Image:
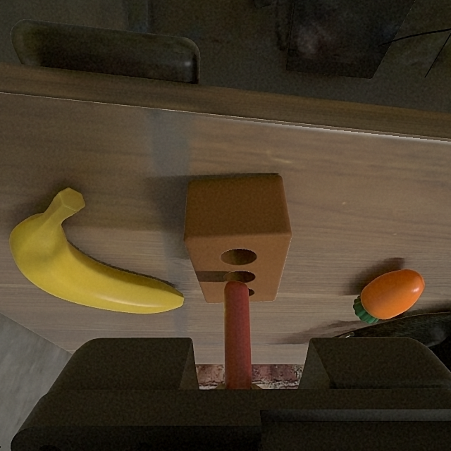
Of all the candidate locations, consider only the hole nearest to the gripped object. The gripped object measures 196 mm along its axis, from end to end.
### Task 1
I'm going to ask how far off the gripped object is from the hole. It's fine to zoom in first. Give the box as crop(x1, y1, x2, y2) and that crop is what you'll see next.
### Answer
crop(150, 230, 320, 400)
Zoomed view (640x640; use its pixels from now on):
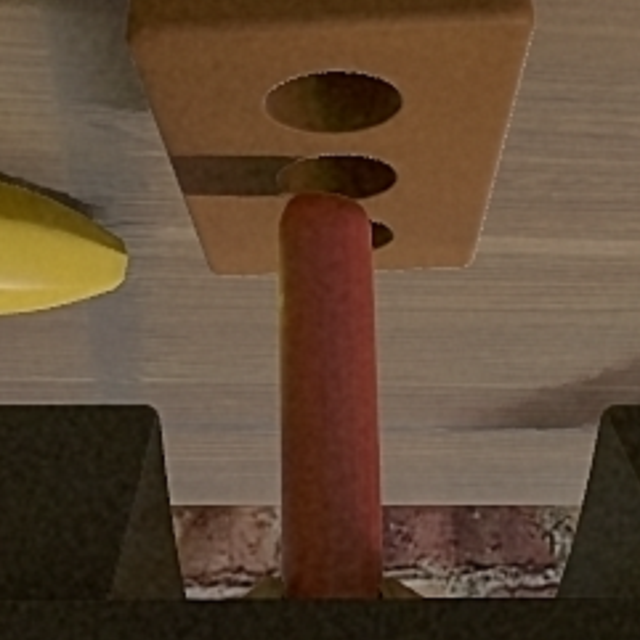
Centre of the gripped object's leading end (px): (323,199)
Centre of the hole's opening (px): (336,179)
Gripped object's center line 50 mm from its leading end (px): (303,534)
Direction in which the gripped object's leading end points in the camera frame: [0.08, -0.79, 0.61]
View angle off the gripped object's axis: 64°
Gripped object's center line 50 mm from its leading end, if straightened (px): (336,539)
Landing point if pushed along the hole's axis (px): (322,175)
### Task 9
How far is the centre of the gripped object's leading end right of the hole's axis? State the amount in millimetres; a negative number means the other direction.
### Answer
-2
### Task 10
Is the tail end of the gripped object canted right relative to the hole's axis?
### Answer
No
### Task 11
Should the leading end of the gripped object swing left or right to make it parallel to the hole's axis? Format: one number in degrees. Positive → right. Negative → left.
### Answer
-5
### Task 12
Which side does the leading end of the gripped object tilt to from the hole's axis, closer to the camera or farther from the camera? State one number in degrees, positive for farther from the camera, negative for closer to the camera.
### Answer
4
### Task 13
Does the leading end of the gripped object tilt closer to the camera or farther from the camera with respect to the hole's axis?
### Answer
Farther
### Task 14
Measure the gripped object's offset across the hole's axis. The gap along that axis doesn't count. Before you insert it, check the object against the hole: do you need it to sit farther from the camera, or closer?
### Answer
Farther
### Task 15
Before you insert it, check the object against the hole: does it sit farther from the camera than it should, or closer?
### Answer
Closer
